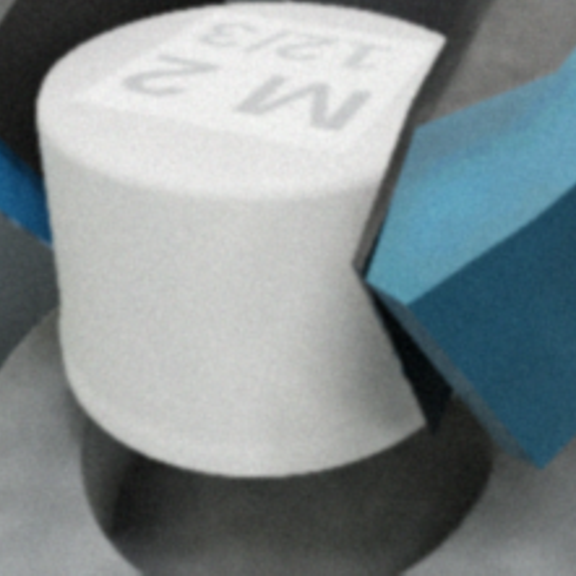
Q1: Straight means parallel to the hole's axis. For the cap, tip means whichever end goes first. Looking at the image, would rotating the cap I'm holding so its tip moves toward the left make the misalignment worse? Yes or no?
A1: Yes

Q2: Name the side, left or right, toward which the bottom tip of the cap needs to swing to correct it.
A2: right

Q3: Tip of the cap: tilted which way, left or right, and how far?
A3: 5.2° to the left

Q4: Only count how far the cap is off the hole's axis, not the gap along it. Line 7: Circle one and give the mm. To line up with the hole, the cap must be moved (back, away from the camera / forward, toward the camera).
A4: Forward, toward the camera, 3.1 mm

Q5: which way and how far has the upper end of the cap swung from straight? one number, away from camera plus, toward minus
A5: +4.6°

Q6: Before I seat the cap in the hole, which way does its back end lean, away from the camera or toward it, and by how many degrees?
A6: Away from the camera, by 4.6 degrees.

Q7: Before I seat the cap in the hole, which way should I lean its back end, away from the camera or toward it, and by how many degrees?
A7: Toward the camera, by 4.6 degrees.
